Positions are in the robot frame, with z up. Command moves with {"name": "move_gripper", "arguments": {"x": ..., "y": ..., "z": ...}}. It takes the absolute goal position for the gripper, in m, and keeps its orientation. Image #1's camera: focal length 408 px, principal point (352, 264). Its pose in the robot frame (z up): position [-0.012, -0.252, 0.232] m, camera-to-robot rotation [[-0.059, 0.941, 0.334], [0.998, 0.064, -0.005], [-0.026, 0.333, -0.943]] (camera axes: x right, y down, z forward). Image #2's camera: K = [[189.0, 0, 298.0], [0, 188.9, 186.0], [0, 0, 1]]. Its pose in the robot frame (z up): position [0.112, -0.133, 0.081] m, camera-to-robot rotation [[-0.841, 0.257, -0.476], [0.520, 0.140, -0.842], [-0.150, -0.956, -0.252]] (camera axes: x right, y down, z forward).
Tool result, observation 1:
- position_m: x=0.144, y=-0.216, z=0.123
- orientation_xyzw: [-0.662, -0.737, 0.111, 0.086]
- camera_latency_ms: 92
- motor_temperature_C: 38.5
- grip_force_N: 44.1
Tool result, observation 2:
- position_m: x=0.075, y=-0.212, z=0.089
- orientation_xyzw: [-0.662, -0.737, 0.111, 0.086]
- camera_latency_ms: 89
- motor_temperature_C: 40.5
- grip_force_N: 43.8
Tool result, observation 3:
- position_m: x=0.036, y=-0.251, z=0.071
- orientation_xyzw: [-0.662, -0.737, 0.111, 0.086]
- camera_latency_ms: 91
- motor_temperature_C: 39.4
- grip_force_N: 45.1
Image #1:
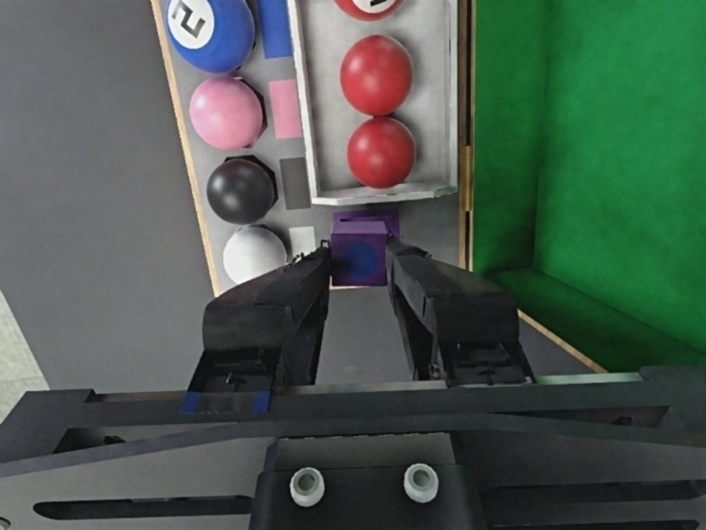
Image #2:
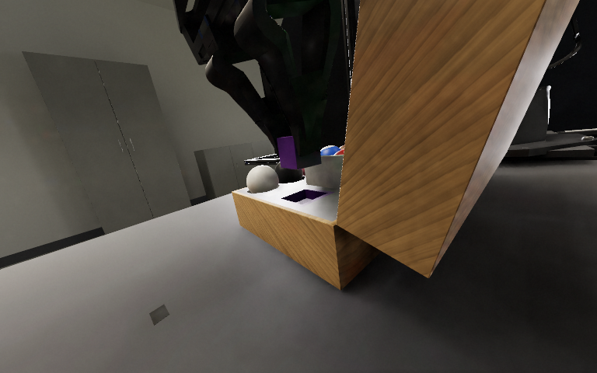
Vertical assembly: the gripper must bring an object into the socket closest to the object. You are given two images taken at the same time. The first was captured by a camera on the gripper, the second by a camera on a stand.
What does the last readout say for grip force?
45.1 N

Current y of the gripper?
-0.251

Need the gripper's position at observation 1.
x=0.144, y=-0.216, z=0.123
